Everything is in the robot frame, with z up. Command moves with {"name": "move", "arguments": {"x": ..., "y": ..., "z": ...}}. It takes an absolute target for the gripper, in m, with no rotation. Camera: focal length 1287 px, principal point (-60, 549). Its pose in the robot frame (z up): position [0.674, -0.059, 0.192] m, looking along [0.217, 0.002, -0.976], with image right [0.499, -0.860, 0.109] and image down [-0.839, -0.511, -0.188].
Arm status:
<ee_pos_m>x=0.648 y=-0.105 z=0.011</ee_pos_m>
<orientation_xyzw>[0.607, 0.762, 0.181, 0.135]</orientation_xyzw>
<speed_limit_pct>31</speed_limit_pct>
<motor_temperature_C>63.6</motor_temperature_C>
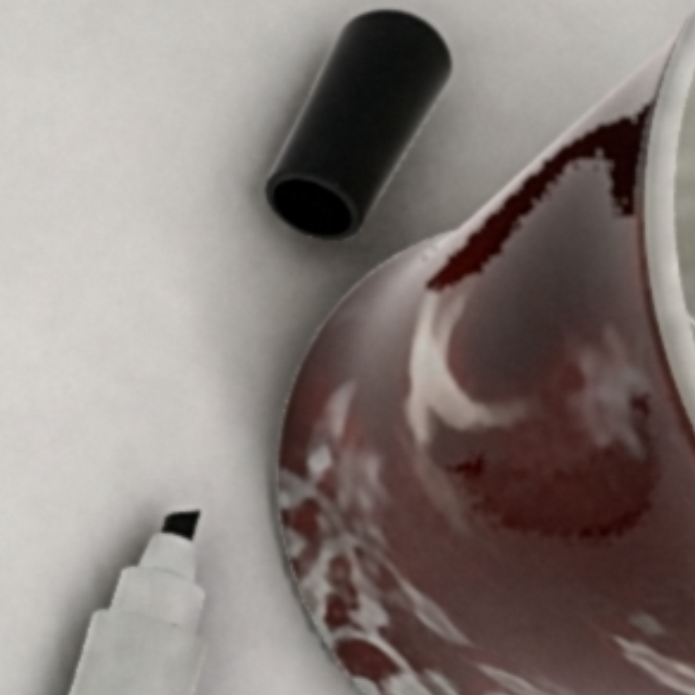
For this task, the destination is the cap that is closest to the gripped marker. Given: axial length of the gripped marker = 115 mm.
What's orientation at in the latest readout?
[0.607, 0.762, 0.181, 0.135]
